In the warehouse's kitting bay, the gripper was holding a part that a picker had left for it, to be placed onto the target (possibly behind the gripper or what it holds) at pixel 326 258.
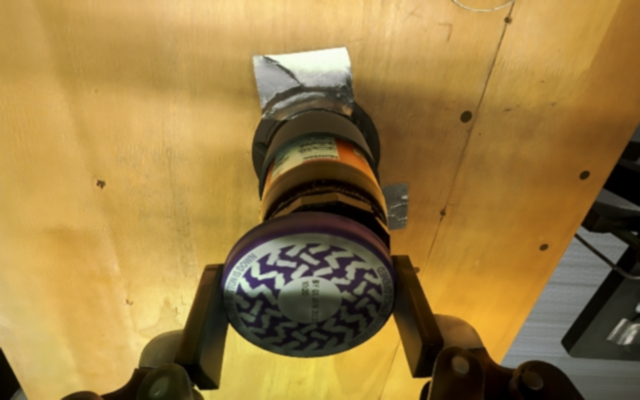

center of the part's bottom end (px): [309, 284]
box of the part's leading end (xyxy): [222, 210, 394, 340]
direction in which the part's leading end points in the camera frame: [-0.04, -0.48, 0.88]
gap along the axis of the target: 21.5 mm
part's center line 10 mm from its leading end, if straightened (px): [309, 303]
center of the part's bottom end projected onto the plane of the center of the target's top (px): [308, 251]
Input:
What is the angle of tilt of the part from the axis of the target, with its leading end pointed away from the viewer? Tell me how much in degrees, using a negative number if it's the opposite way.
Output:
-1.0
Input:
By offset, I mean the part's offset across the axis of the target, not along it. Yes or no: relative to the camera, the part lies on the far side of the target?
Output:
No
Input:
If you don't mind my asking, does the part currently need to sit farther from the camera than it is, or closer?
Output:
farther
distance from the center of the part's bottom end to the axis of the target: 9.4 mm
